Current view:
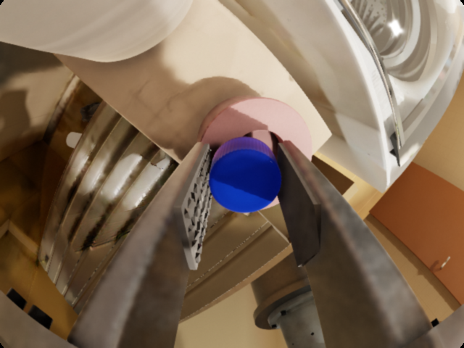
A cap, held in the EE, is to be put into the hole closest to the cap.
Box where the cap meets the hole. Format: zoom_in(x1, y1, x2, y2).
zoom_in(110, 70, 300, 260)
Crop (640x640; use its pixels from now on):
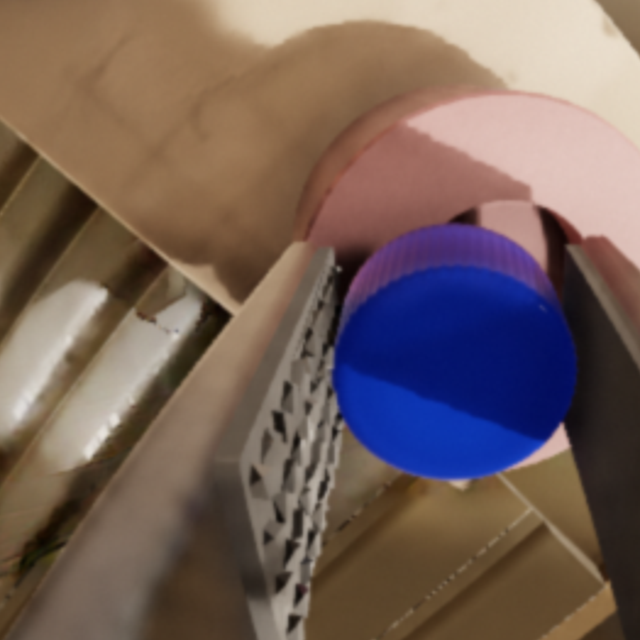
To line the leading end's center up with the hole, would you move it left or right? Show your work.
Leading end at (451, 327), hole at (504, 301)
Gap along the axis ≈ 6.3 mm
Pushed straight in, it lands at (441, 311)
Its miss has a component of 62.3 px left
Scale that way ≈ 6.28 px/mm
Offset = 62.3 / 6.28 = 9.9 mm
Answer: Right
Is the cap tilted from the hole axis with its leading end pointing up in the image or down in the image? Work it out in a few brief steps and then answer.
Leading end at (451, 327)
10 mm back along its center line: (453, 360)
If it were straight, that would be at (468, 355)
The difference has a component of 4.8 px down in the image
At about 6.94 px/mm, that's 4.8 / 6.94 = 0.7 mm
Its back end leans asin(0.7 / 10) = 4° that way, so its leading end points up in the image
Answer: Up
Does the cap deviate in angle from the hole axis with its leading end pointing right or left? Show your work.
Leading end at (451, 327)
10 mm back along its center line: (453, 360)
If it were straight, that would be at (468, 355)
The difference has a component of 14.6 px left
At about 7.44 px/mm, that's 14.6 / 7.44 = 2.0 mm
Its back end leans asin(2.0 / 10) = 12° that way, so its leading end points right
Answer: Right
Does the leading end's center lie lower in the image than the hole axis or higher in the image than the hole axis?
Lower
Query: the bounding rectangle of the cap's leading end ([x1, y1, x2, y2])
[343, 223, 558, 417]
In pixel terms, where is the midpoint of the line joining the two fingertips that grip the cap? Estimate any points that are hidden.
(451, 326)
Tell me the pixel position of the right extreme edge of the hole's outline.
(597, 297)
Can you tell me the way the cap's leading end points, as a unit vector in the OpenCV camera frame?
[0.03, -0.47, 0.88]
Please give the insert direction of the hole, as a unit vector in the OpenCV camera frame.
[-0.17, -0.40, 0.90]
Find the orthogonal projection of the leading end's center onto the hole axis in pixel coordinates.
(516, 316)
